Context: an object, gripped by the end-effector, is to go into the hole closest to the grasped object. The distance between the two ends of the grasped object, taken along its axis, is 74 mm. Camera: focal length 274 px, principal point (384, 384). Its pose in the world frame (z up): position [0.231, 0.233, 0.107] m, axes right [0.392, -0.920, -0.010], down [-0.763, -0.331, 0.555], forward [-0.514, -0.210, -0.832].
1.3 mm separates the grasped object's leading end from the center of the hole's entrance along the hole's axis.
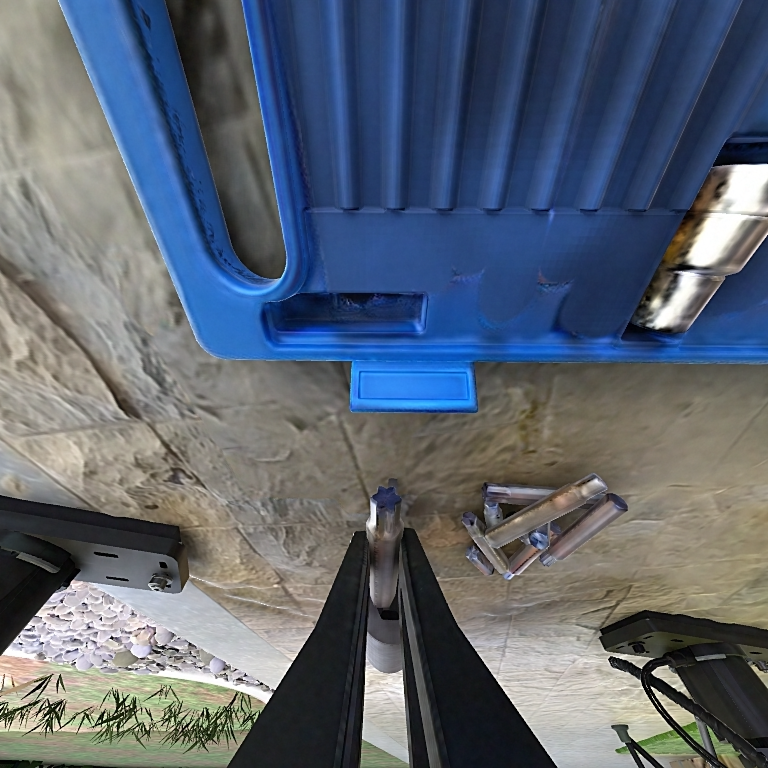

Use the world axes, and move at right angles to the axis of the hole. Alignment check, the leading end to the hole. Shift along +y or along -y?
-y
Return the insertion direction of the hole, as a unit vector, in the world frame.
[-0.92, -0.39, 0.00]
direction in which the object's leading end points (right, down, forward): [-0.02, 0.80, 0.60]
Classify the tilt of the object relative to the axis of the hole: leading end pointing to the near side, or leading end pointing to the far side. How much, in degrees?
3° to the far side
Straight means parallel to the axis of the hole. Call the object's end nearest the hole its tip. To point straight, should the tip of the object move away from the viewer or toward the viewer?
toward
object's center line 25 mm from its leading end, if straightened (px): (382, 566)
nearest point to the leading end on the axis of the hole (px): (390, 600)
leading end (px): (382, 594)
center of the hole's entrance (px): (390, 601)
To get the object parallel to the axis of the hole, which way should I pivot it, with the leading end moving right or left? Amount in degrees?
1° right
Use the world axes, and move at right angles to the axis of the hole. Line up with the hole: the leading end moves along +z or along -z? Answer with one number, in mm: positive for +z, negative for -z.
2
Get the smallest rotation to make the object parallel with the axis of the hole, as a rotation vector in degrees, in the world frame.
[-1, 3, 1]
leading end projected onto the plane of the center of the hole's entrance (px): (382, 595)
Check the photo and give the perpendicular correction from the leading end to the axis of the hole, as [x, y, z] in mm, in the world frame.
[1.3, -3.1, 2.0]
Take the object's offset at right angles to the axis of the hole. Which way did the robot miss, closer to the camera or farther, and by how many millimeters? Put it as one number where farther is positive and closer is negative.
+2 mm
